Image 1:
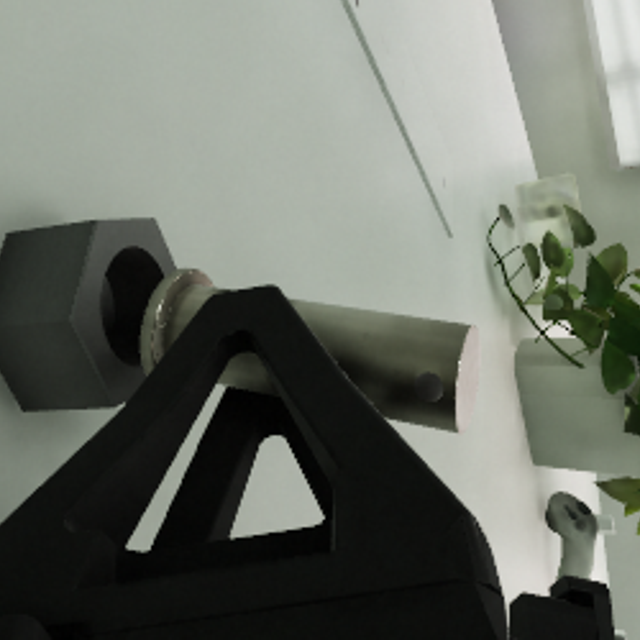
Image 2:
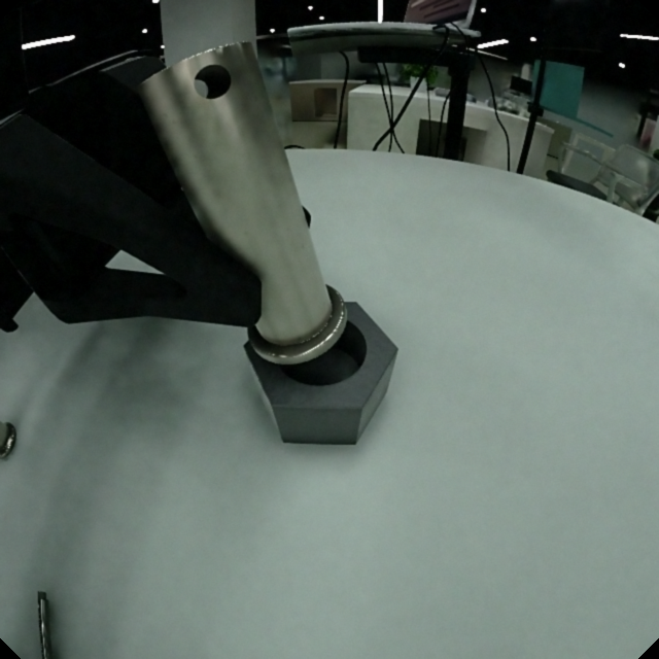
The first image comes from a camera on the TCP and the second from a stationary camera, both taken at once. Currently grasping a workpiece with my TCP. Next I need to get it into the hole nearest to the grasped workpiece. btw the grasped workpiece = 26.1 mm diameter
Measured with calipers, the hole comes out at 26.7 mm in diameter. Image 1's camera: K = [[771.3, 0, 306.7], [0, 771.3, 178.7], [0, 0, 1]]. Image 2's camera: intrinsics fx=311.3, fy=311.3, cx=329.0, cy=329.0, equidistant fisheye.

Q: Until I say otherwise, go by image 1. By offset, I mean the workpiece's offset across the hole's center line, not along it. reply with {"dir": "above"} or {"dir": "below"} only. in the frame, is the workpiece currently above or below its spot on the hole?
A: {"dir": "below"}
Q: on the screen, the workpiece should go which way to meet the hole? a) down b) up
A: b
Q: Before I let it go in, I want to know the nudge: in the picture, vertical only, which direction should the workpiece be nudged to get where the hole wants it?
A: Up
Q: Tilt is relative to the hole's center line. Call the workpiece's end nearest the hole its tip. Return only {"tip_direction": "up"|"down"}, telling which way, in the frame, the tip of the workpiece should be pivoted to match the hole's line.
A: {"tip_direction": "down"}
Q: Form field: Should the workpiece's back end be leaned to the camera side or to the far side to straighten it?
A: The back end should be leaned 2° to the far side.
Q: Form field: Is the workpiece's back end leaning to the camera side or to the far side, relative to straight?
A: The back end leans 2° to the camera side.
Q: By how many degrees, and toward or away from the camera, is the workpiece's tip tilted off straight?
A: 2 degrees, away from the camera.
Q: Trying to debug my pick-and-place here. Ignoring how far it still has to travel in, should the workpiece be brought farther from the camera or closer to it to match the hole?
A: Farther
